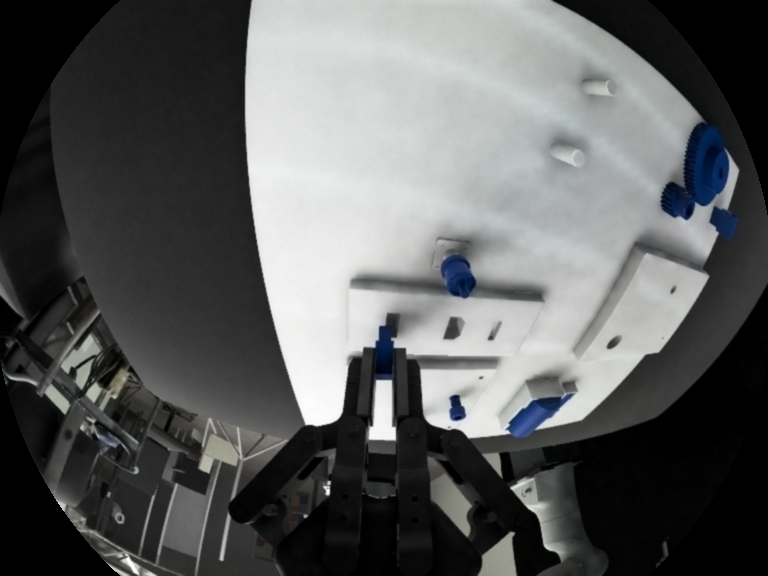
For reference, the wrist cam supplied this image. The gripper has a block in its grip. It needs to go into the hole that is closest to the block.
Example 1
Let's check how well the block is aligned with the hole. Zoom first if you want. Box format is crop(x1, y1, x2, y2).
crop(330, 290, 450, 410)
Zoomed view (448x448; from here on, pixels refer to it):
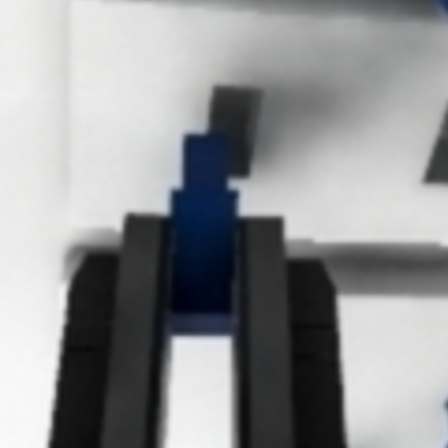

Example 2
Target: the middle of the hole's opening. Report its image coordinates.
(231, 134)

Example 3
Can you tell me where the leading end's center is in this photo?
(206, 163)

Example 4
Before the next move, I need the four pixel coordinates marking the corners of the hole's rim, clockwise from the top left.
(212, 85), (264, 88), (249, 178), (201, 176)

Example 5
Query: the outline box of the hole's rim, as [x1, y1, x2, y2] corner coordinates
[201, 85, 264, 178]

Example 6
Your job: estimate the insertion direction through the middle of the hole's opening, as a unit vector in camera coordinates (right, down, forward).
[0.01, -0.60, 0.80]

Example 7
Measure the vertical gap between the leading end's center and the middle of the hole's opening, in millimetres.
3.9

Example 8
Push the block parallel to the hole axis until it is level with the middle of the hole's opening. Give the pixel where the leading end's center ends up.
(206, 145)

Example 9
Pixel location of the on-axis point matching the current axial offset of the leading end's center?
(232, 152)

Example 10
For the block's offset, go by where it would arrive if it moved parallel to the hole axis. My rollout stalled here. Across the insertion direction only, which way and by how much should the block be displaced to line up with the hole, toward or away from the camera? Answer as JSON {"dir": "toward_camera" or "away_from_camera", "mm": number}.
{"dir": "toward_camera", "mm": 2.4}

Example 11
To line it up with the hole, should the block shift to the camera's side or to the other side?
the camera's side

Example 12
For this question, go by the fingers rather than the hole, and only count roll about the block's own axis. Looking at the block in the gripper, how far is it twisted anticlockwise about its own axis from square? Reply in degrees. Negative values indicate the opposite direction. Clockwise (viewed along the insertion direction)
+1

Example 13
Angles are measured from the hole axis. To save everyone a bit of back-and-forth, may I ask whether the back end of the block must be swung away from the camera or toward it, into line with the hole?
Toward

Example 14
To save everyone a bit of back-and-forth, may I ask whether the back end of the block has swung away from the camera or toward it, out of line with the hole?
Away
